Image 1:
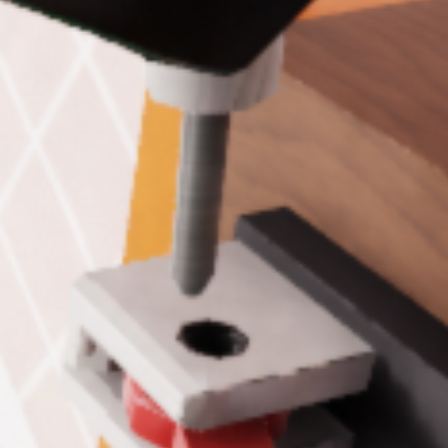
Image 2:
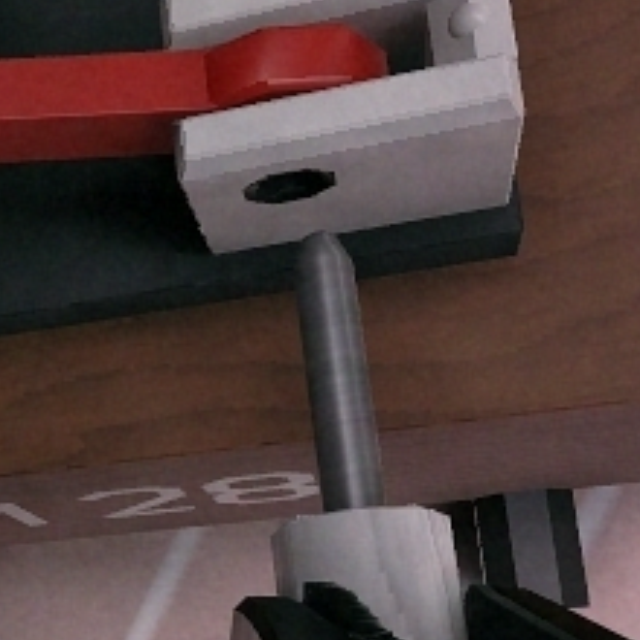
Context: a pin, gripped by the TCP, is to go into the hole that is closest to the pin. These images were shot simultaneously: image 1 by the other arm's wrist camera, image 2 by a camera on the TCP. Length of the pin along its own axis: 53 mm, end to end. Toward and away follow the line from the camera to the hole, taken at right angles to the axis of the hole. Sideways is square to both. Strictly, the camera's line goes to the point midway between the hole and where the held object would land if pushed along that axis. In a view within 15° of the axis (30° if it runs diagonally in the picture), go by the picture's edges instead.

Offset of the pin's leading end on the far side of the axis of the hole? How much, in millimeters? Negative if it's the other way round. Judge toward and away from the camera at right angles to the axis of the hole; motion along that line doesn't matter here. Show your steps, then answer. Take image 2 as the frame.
Image 2: leading end at (317, 235), hole at (288, 186)
Image 1: leading end at (190, 292), hole at (212, 339)
Let g be the gap along the axis, d the offset away from image 2's camera, and s the offset to the right in image 2
s ≈ 1.9 mm
In image 2 it looks 4.7 mm out along the axis: 0.94 g + 0.34 d = 4.7
In image 1 it looks -3.4 mm across the axis (right is positive): 0.8 d - 0.6 s = -3.4
Solving: g = 6.0 mm, d = -2.8 mm
Answer: -2.8
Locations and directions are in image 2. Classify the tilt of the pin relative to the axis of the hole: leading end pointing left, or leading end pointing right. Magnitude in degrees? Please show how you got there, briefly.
Leading end at (317, 235)
30 mm back along its center line: (363, 569)
If it were straight, that would be at (359, 573)
The difference has a component of 3.9 px right
At about 12.82 px/mm, that's 3.9 / 12.82 = 0.3 mm
Its rear end leans asin(0.3 / 30) = 1° that way, so its leading end points left
Answer: left, 1°
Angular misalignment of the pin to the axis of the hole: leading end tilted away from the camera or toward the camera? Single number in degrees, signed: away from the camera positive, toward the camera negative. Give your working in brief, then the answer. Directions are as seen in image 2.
If it were straight, the pin would be seen about 72° from end-on
It's seen about 68° from end-on
Its rear end leans 72 - 68 = 4° toward the camera, so its leading end points away from the camera
Answer: +4
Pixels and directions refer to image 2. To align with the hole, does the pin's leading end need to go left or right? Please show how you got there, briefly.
Leading end at (317, 235), hole at (288, 186)
Gap along the axis ≈ 6.0 mm
Pushed straight in, it lands at (310, 171)
Its miss has a component of 22.9 px right
Scale that way ≈ 11.84 px/mm
Offset = 22.9 / 11.84 = 1.9 mm
Answer: left
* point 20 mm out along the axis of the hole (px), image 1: (240, 189)
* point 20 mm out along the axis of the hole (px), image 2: (314, 398)
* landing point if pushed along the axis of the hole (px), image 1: (183, 335)
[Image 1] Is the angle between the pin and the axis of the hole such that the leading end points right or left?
right
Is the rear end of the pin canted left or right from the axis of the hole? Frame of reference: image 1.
left
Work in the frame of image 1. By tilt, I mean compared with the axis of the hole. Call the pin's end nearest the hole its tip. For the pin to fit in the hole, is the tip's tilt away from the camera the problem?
Yes
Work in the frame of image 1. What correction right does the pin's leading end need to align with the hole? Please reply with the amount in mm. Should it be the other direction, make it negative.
+3.4
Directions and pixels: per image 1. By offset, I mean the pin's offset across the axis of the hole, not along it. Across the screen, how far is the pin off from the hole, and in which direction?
3.4 mm to the left
